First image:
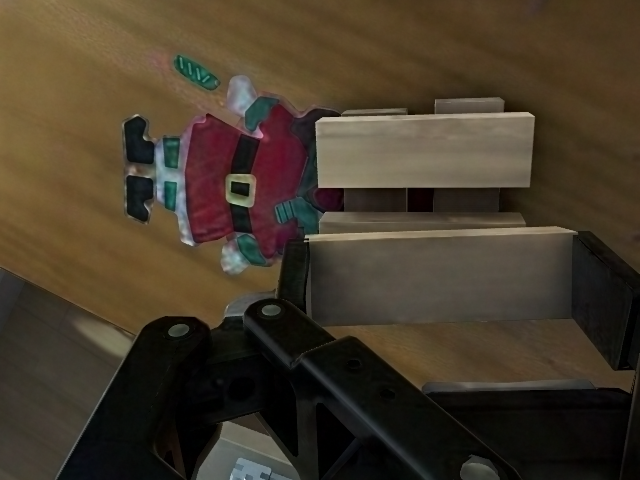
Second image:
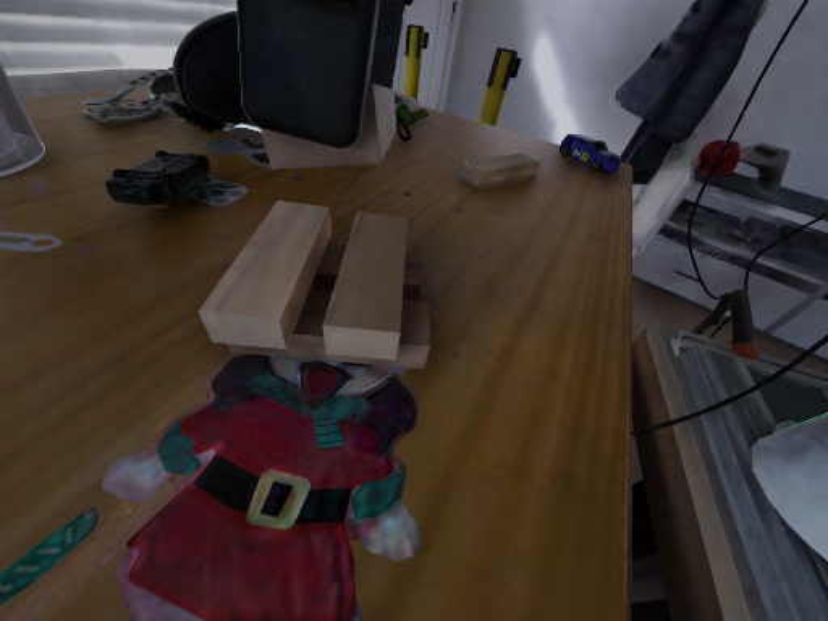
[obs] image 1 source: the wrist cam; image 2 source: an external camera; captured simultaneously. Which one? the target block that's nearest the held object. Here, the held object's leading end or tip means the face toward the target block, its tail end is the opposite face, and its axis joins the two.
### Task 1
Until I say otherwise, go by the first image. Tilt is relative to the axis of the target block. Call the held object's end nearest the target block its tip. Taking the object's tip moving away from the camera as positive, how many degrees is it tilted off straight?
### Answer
11°
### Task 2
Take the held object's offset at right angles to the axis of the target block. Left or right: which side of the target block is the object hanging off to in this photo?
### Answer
right
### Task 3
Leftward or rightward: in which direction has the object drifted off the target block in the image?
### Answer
Rightward
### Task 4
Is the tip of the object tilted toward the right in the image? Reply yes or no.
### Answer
no
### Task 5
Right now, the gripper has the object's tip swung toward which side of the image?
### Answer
Left
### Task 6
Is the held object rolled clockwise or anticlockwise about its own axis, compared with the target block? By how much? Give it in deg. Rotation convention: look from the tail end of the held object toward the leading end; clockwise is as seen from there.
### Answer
0 deg
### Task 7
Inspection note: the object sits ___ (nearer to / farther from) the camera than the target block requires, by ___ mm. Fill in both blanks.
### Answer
Nearer to, 9 mm
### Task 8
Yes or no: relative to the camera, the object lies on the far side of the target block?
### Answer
No
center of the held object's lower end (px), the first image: (431, 270)
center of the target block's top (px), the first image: (418, 253)
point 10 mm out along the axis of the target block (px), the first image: (418, 263)
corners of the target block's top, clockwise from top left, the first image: (317, 220), (527, 222), (522, 287), (320, 282)
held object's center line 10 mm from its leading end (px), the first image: (437, 277)
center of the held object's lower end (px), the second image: (353, 145)
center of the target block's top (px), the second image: (374, 259)
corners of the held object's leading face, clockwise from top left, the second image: (271, 170), (338, 135), (396, 132), (381, 163)
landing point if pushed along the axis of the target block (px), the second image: (353, 250)
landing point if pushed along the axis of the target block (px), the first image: (430, 230)
